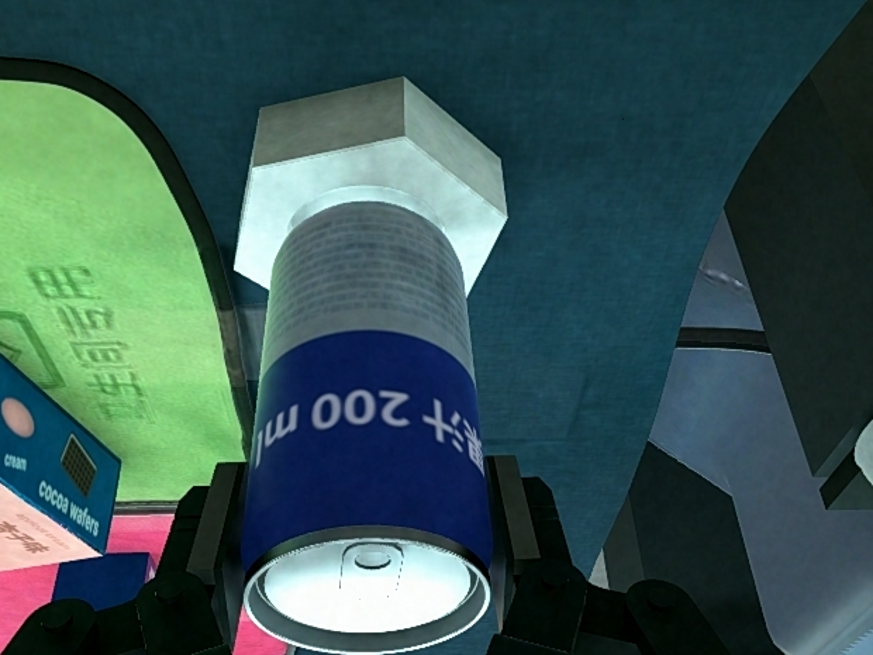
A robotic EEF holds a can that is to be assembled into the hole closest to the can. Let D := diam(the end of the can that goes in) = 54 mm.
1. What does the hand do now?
Swing the can's rear end 6° farther from the camera, pivoting on its leading end. Shift the can 29 mm farther from the camera. Then guide it straight in.
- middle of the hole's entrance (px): (366, 245)
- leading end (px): (368, 264)
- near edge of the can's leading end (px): (369, 197)
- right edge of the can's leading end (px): (451, 265)
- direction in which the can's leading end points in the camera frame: [-0.04, -0.73, 0.68]
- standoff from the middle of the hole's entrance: 35 mm
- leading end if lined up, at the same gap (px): (365, 326)
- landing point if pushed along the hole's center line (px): (369, 181)
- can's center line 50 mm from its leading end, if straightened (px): (366, 411)
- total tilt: 6°
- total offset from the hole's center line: 29 mm
